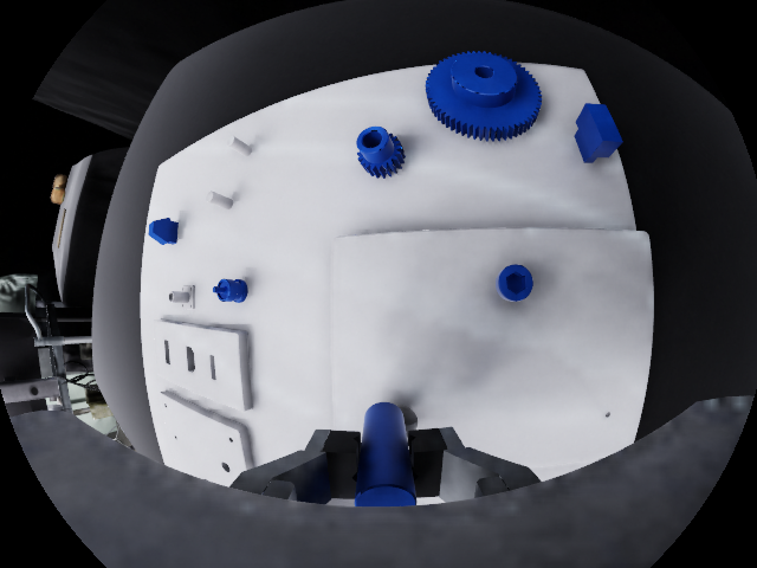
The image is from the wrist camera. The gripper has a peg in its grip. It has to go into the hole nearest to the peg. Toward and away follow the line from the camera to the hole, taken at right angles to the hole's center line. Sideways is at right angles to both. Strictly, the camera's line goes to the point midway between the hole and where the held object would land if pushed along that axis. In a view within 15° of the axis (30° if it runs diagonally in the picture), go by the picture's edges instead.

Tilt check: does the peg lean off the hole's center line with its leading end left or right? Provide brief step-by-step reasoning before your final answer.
Leading end at [383, 418]
30 mm back along its center line: [384, 463]
If it were straight, that would be at [358, 454]
The difference has a component of 27.0 px right
At about 3.16 px/mm, that's 27.0 / 3.16 = 8.5 mm
Its tail end leans asin(8.5 / 30) = 16° that way, so its leading end points left
So: Left

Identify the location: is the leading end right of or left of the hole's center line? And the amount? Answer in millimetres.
6.1 mm left

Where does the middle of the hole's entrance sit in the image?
[398, 421]

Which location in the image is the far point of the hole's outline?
[389, 435]

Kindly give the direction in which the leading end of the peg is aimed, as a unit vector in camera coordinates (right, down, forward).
[0.01, -0.02, 1.00]

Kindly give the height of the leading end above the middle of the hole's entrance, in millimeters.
6.5

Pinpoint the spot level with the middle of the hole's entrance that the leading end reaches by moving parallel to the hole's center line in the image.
[388, 412]
